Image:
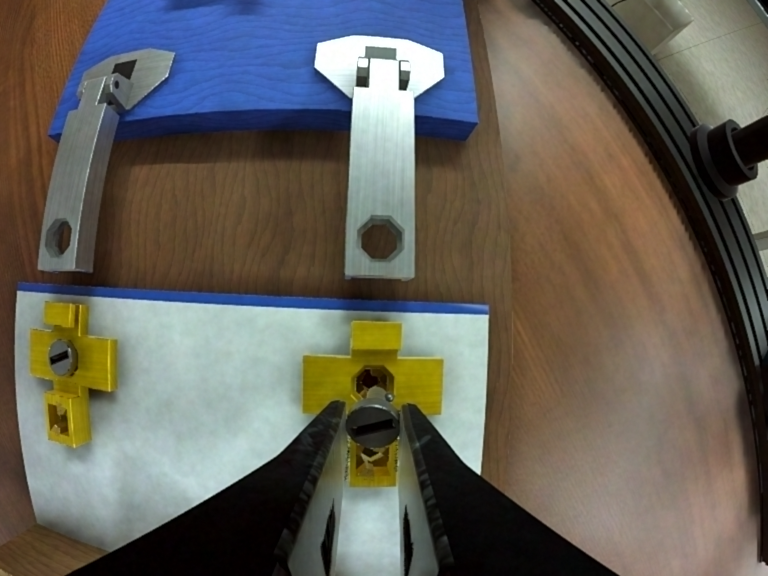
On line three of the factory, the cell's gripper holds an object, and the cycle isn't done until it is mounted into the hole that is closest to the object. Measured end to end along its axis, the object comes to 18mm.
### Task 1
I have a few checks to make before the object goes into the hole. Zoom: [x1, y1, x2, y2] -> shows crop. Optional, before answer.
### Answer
[330, 350, 440, 460]
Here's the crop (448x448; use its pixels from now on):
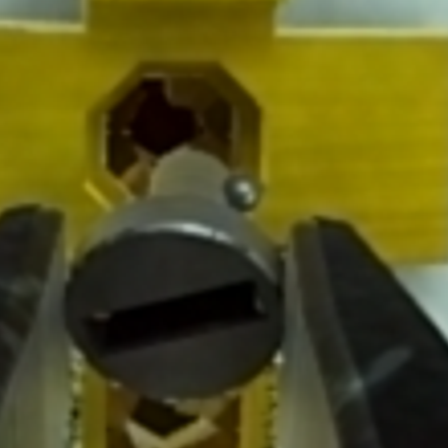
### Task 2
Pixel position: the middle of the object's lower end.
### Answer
[193, 175]
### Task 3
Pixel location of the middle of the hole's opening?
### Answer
[177, 151]
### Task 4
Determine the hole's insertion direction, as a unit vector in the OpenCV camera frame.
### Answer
[-0.12, 0.11, 0.99]
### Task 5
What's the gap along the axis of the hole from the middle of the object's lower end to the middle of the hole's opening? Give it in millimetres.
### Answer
Can't tell exactly from nearly end-on: about 8 to 22 mm. A look from the side would help.
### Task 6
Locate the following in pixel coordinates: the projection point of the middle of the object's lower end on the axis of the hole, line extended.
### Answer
[192, 177]
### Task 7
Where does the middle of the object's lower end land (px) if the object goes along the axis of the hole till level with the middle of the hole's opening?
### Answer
[178, 150]
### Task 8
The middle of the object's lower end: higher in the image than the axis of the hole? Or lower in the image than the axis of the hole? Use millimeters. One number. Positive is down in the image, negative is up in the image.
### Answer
-0.1
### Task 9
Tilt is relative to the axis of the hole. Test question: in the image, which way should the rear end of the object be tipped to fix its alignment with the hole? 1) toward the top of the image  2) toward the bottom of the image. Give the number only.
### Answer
1
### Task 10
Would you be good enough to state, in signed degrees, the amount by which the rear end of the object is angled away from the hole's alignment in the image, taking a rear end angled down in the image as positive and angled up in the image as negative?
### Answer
+21°
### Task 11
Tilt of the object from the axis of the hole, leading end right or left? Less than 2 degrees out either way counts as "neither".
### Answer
right
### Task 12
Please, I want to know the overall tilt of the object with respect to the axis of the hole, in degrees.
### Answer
23 degrees
